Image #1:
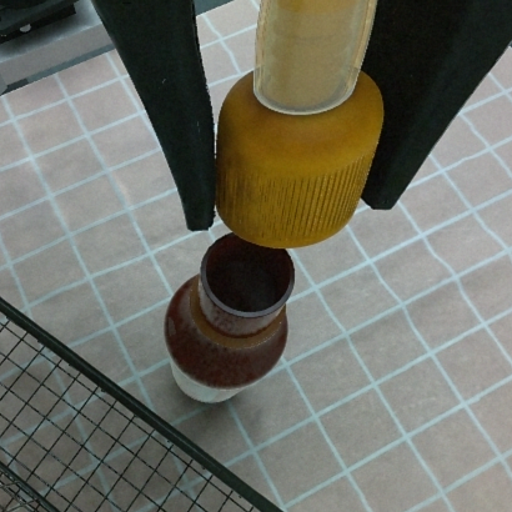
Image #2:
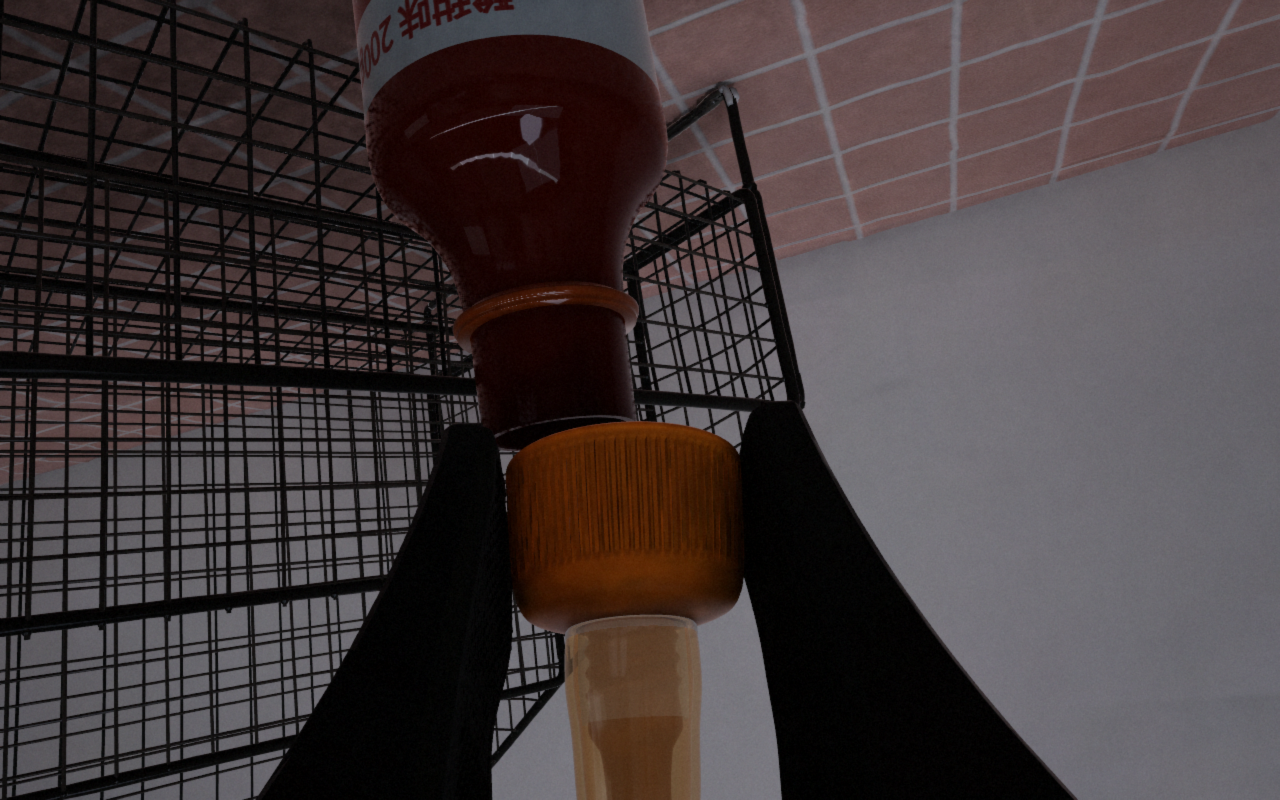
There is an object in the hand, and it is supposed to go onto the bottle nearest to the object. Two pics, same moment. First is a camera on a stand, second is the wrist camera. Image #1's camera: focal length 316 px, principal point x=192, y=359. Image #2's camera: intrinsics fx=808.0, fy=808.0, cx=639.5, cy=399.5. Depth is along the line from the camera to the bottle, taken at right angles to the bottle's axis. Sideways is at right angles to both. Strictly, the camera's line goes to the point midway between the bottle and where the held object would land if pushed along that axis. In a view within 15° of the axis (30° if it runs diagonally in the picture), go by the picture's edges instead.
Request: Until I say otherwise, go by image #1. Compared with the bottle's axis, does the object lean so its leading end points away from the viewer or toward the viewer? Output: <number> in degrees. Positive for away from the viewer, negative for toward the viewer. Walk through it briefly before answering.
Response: If it were straight, the object would be seen about 41° from end-on
It's seen about 51° from end-on
Its rear end leans 51 - 41 = 10° away from the viewer, so its leading end points toward the viewer
Answer: -10
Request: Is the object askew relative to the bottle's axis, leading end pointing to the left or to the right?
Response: Right
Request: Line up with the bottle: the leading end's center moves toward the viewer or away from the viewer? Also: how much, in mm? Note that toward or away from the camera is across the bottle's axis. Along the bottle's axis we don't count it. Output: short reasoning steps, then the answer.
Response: Image #1: leading end at x=283, y=196, bottle at x=248, y=272
Image #2: leading end at x=623, y=468, bottle at x=561, y=434
Let g be the gap along the axis, d the offset away from image #1's camera, and s the offset to the right in image #1
s ≈ 1.1 mm
In image #1 it looks 18.7 mm out along the axis: 0.48 g + 0.88 d - 0.01 s = 18.7
In image #2 it looks 5.9 mm out along the axis: 0.98 g - 0.18 d + 0.08 s = 5.9
Solving: g = 8.9 mm, d = 16.4 mm
Answer: 16.4 mm toward
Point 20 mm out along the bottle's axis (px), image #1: x=267, y=223
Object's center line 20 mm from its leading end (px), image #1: x=301, y=98
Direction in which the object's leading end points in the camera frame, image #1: [0.10, 0.40, 0.91]
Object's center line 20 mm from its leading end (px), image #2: x=631, y=613
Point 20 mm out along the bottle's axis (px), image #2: x=578, y=561
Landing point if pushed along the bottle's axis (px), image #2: x=614, y=407
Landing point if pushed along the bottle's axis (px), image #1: x=273, y=220
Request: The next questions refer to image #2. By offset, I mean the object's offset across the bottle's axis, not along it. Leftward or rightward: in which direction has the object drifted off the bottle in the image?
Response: Rightward
